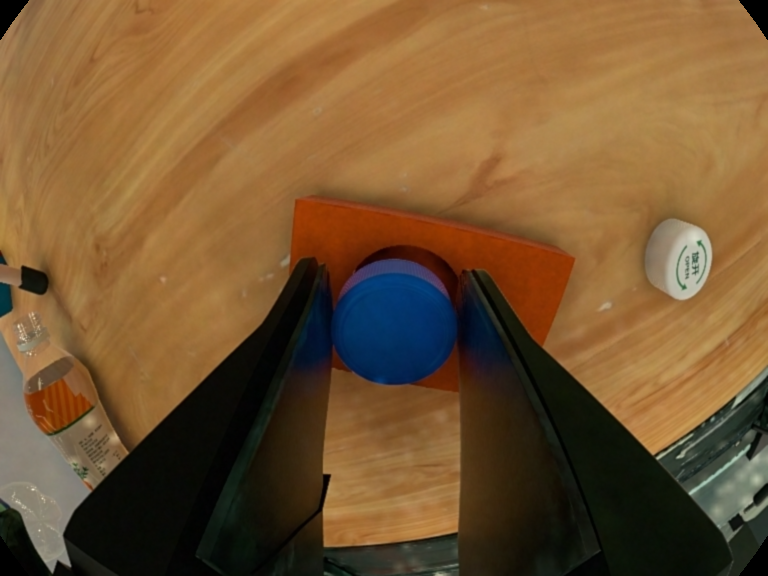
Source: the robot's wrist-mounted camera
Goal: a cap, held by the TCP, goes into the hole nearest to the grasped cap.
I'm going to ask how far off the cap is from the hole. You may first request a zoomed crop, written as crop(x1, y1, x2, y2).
crop(280, 170, 510, 400)
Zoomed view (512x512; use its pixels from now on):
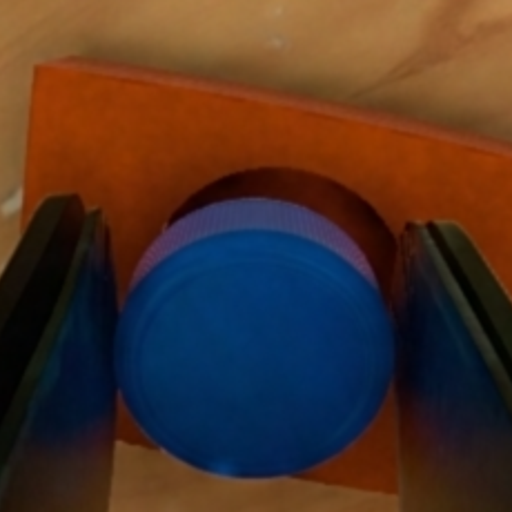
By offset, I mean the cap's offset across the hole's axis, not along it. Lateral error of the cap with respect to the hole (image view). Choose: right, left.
Left
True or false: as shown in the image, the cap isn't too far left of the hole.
False
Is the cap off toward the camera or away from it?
toward
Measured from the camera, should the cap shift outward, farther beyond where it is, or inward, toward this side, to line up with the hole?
Outward
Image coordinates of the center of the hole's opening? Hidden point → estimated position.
[276, 295]
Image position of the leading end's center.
[253, 322]
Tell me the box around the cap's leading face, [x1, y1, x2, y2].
[126, 198, 380, 428]
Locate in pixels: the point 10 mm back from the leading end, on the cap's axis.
[253, 363]
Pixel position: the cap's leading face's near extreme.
[272, 199]
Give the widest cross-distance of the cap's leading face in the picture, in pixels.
255 px
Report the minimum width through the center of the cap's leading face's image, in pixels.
229 px
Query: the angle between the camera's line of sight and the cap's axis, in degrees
26°
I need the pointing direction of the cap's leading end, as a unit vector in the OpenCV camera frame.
[0.03, -0.35, 0.93]
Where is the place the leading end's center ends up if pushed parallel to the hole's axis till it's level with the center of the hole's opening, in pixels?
[262, 277]
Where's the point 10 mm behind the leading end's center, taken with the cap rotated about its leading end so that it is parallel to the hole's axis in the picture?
[245, 363]
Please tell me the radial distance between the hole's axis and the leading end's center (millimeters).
3 mm
